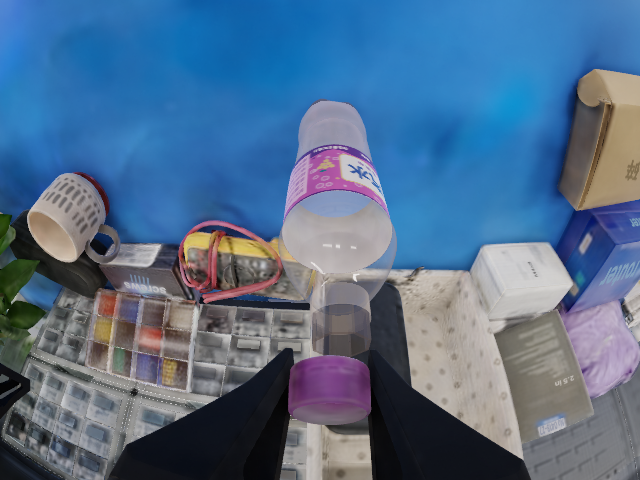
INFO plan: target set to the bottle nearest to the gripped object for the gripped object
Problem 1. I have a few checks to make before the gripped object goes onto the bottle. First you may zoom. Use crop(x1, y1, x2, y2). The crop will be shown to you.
crop(250, 290, 400, 440)
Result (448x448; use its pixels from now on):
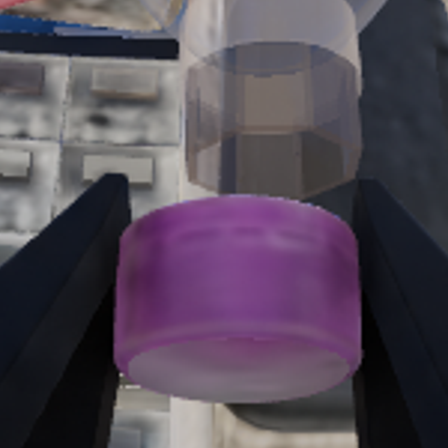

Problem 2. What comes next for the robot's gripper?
Swing the gripped object's tail end 5° to the far side, pivoting on its leading end. Move the gripped object 4.7 mm right. Then slide it straight on.
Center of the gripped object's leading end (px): (238, 250)
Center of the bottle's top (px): (272, 166)
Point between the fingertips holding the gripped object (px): (241, 212)
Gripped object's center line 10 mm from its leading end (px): (238, 321)
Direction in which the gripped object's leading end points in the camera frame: [0.02, -0.62, 0.79]
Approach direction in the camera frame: [0.01, -0.69, 0.72]
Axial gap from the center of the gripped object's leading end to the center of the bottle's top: 12.0 mm
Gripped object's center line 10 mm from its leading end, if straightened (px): (238, 324)
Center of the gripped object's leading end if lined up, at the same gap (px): (275, 249)
